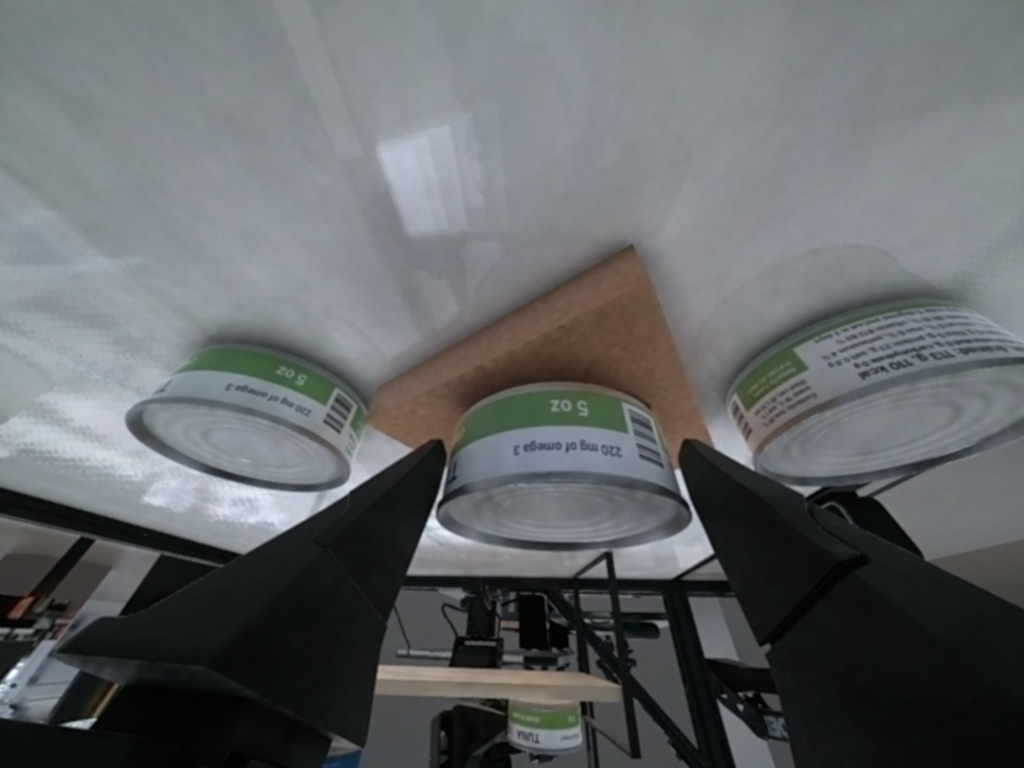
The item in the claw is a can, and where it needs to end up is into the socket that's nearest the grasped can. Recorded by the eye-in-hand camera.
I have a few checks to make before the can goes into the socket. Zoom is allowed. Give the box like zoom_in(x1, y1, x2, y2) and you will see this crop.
zoom_in(280, 40, 760, 520)
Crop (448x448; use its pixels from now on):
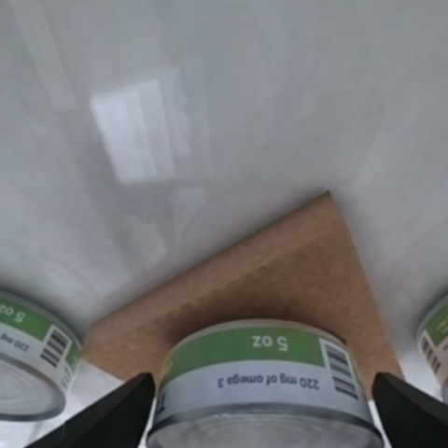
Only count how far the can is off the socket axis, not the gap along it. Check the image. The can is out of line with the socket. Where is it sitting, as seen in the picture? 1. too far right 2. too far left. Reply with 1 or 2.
2
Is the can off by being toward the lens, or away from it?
Toward the lens, 15.4 mm.
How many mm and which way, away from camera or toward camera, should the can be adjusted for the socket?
15.4 mm away from the camera.
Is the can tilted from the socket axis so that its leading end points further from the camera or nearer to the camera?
Nearer
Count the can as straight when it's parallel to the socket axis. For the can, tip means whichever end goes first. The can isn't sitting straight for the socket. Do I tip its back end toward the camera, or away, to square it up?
Toward
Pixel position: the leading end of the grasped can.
(255, 372)
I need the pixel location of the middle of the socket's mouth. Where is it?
(265, 373)
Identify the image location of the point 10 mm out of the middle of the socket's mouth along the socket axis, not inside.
(267, 391)
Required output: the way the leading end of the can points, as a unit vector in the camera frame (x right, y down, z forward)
[0.04, -0.78, 0.63]
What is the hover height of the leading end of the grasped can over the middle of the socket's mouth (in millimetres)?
8.2 mm
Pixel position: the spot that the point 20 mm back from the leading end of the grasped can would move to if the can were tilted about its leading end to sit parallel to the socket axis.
(257, 415)
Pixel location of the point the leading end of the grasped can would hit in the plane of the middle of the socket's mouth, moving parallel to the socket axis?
(254, 357)
